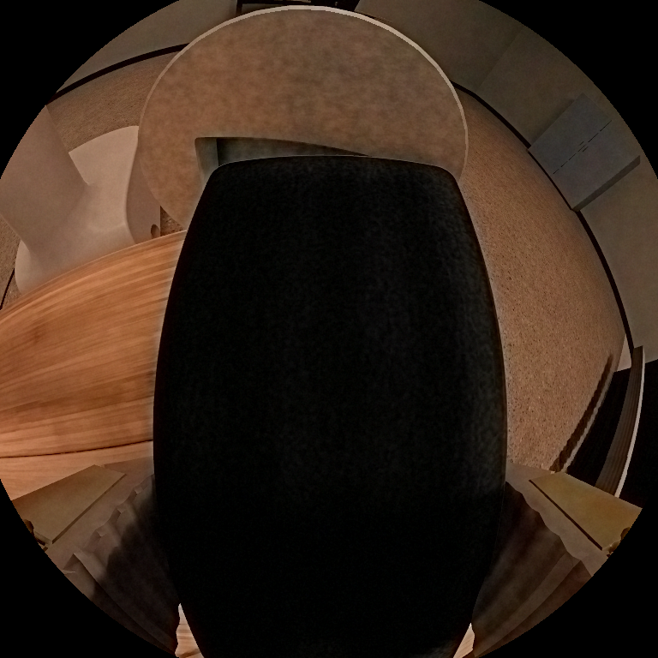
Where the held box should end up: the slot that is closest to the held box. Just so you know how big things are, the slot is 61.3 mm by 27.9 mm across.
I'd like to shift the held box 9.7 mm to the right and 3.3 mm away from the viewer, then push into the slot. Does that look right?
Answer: No. That move goes the wrong way. Roll the held box 14° clockwise, as seen from its rear end. Move the held box 9.7 mm to the left and 3.3 mm away from the viewer. Then push it straight in.
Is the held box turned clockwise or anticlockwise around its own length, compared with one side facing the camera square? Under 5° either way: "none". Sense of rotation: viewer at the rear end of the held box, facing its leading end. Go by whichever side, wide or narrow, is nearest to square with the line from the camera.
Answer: none
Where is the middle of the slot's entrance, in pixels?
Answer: [297, 180]
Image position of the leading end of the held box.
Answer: [331, 189]
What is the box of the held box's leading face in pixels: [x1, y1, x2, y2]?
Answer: [218, 162, 444, 224]
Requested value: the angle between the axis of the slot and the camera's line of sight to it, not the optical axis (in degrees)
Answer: 39
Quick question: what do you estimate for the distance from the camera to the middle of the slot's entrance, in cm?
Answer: 8.0 cm
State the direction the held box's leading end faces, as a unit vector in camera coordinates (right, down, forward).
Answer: [0.02, -0.96, 0.28]
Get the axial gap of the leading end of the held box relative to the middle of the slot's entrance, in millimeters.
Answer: 7.8
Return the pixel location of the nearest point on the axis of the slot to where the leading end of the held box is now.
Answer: [295, 196]
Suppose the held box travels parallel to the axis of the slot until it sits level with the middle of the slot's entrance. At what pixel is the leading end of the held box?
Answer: [330, 172]
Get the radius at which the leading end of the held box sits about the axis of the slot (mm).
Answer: 10.3
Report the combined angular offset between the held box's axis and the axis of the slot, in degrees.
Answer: 1
